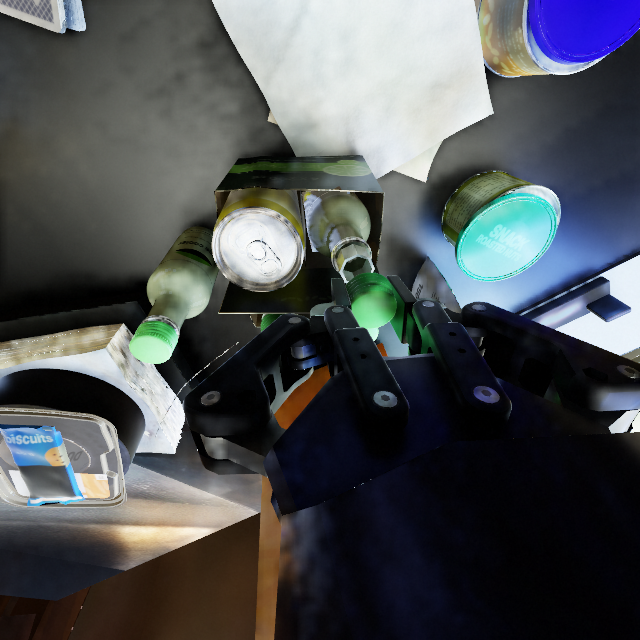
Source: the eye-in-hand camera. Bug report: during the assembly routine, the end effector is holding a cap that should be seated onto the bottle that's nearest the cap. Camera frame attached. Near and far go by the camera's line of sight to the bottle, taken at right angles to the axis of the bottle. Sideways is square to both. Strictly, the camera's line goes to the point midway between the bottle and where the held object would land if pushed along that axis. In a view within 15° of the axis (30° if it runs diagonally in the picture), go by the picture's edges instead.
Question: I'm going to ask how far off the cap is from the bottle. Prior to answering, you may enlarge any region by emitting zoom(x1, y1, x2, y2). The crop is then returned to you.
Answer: zoom(300, 220, 410, 330)
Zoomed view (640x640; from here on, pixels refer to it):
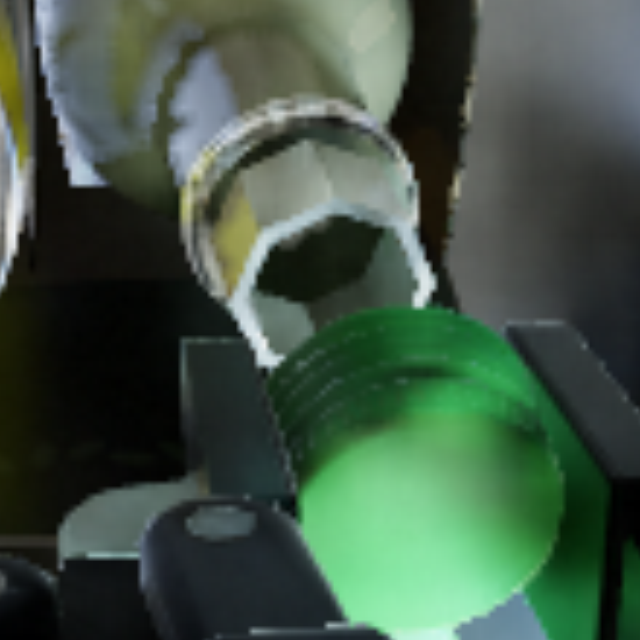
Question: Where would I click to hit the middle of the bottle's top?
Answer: (332, 295)
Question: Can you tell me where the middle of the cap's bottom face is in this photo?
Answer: (386, 414)
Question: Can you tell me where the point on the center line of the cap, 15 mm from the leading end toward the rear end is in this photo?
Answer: (415, 517)
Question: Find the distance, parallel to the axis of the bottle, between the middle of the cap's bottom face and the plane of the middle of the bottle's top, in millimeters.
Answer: 19.3 mm
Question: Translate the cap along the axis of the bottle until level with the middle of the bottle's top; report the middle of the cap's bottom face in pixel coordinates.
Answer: (343, 313)
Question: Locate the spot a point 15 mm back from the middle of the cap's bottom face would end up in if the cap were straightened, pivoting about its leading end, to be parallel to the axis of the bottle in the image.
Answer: (426, 507)
